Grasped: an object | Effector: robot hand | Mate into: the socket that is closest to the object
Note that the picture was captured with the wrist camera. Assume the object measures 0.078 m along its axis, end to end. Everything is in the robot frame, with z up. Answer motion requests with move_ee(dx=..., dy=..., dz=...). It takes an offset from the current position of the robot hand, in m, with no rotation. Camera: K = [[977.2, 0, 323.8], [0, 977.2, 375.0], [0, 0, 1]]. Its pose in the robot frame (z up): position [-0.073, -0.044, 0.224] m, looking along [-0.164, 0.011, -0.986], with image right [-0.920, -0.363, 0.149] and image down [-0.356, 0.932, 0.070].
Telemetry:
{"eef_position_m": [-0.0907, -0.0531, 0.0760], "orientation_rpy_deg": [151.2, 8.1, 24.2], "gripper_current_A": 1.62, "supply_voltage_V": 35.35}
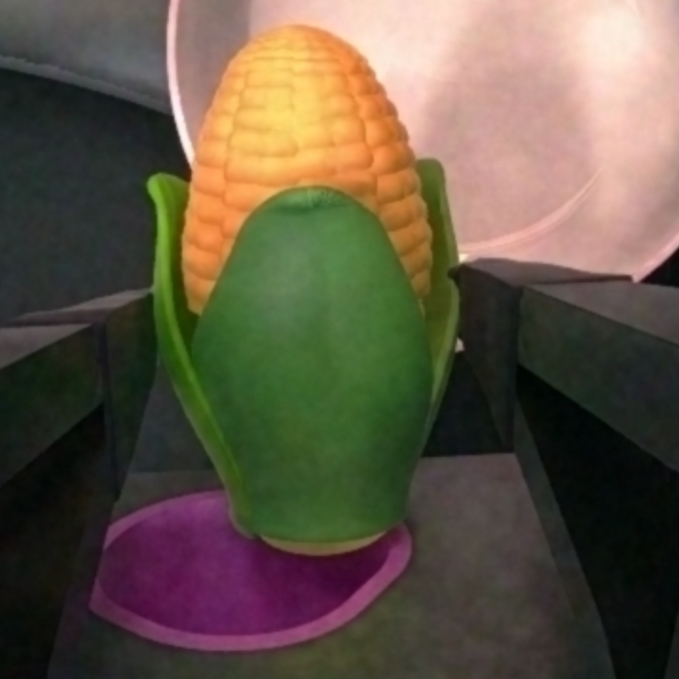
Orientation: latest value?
[151.2, 8.1, 24.2]
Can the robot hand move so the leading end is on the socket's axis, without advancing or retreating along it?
move_ee(dx=0.0114, dy=0.0071, dz=0.0048)
